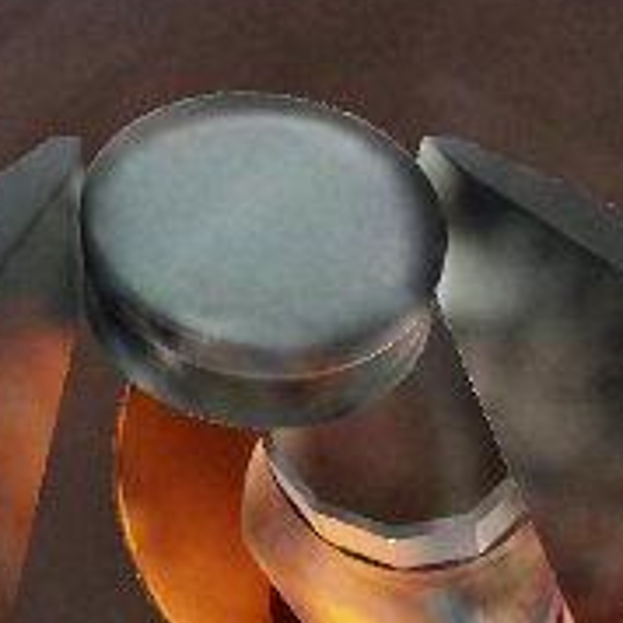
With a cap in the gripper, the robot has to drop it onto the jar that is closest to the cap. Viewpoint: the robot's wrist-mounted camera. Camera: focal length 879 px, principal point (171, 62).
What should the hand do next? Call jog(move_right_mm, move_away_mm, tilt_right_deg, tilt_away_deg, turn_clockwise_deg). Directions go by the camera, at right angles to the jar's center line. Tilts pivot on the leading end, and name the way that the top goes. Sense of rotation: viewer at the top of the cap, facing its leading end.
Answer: jog(12.3, -9.1, -17, -6, 0)

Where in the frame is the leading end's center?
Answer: (253, 274)

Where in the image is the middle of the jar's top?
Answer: (392, 387)

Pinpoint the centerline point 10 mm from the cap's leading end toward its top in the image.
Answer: (259, 214)

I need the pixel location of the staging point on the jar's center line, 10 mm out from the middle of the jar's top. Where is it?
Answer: (383, 346)

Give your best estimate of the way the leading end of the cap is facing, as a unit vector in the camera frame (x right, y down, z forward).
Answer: [-0.01, 0.83, 0.56]

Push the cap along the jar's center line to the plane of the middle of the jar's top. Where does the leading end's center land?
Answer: (281, 349)
